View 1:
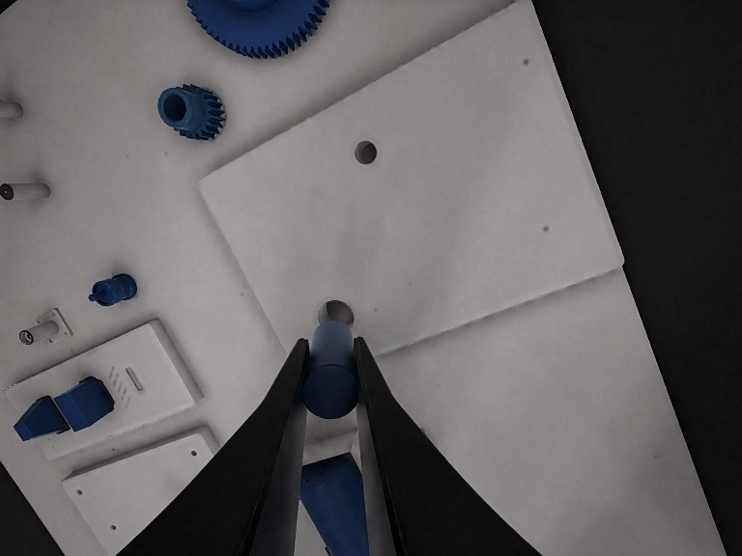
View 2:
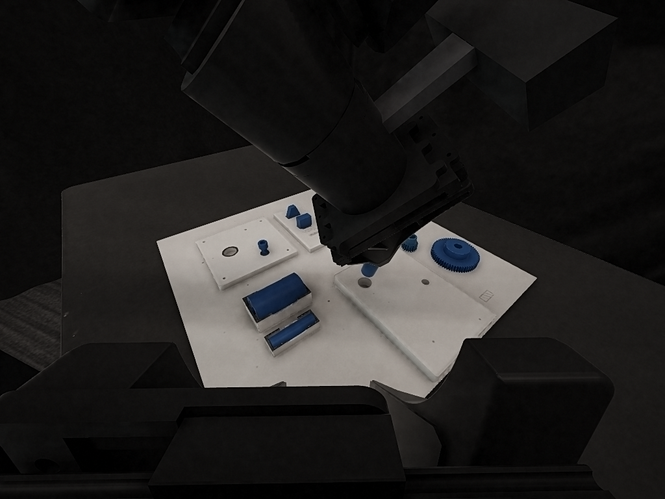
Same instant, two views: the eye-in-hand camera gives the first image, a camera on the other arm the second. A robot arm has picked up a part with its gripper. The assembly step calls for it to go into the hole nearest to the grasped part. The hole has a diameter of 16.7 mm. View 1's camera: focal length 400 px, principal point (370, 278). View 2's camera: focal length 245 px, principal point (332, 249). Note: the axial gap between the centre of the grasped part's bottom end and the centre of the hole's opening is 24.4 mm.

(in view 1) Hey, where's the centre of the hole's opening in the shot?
(335, 317)
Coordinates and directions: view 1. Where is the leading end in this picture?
(332, 339)
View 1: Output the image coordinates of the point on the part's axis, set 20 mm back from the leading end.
(332, 356)
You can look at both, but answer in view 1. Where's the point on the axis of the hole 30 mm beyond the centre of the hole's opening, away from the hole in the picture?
(316, 344)
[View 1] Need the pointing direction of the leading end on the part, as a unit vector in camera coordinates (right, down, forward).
[-0.09, -0.14, 0.99]
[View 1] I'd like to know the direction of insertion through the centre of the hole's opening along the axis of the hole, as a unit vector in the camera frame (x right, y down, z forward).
[0.17, -0.24, 0.95]
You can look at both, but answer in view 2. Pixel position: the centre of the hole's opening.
(364, 282)
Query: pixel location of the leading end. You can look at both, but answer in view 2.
(367, 271)
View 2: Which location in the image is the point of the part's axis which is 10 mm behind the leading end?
(370, 266)
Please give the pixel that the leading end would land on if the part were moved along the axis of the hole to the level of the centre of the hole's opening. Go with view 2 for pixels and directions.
(365, 285)
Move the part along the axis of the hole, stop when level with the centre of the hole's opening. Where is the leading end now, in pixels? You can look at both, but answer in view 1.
(346, 318)
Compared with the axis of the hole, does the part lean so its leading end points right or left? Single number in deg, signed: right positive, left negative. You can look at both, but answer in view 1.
-14.8
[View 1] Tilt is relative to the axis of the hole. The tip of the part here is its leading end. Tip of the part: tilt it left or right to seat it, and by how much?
Right by 14.8°
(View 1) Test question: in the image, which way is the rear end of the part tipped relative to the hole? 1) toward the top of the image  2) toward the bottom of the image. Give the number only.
1
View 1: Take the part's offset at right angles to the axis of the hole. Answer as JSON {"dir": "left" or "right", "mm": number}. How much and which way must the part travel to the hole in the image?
{"dir": "left", "mm": 5}
